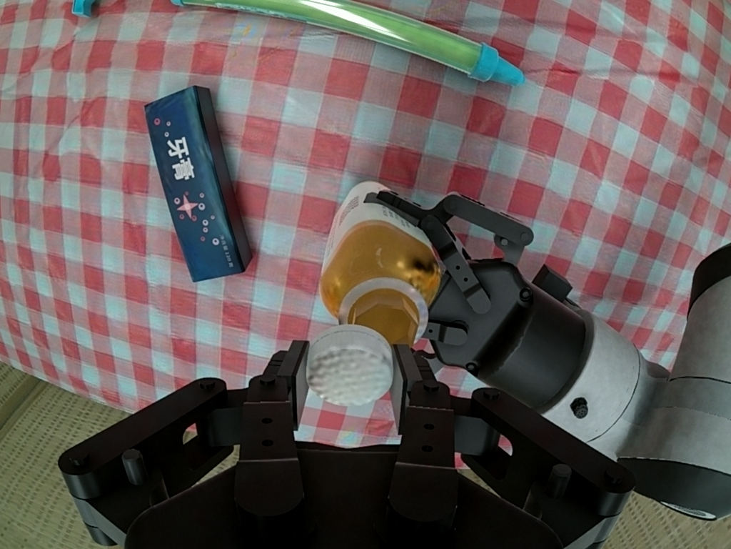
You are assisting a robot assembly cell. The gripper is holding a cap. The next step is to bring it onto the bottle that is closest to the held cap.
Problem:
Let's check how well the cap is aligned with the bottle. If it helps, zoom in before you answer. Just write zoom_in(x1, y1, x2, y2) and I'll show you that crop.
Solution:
zoom_in(250, 240, 480, 470)
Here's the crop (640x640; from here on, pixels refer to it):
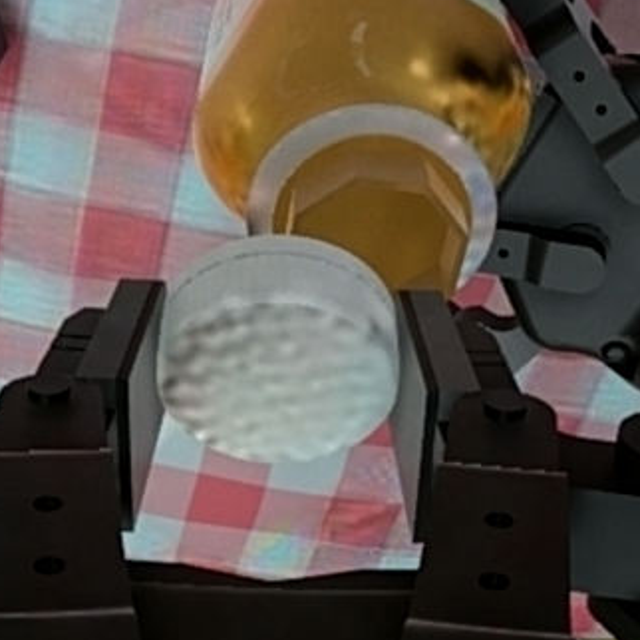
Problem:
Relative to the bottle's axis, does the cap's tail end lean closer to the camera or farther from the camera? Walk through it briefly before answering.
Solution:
If it were straight, the cap would be seen about 37° from end-on
It's seen about 43° from end-on
Its tail end leans 43 - 37 = 6° farther from the camera, so its leading end points closer to the camera
Answer: farther
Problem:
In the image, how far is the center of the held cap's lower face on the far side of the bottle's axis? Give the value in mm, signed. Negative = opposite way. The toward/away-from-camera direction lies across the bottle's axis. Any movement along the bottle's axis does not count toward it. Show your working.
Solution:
Leading end at (279, 326), bottle at (375, 258)
Gap along the axis ≈ 10.6 mm
Pushed straight on, it lands at (280, 286)
Its miss has a component of 25.5 px farther from the camera
Scale that way ≈ 5.17 px/mm
Offset = 25.5 / 5.17 = 4.9 mm
Answer: 4.9
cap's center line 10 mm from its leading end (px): (277, 372)
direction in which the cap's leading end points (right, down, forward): [-0.01, -0.50, 0.87]
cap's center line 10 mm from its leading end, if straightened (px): (277, 367)
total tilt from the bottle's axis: 5 degrees
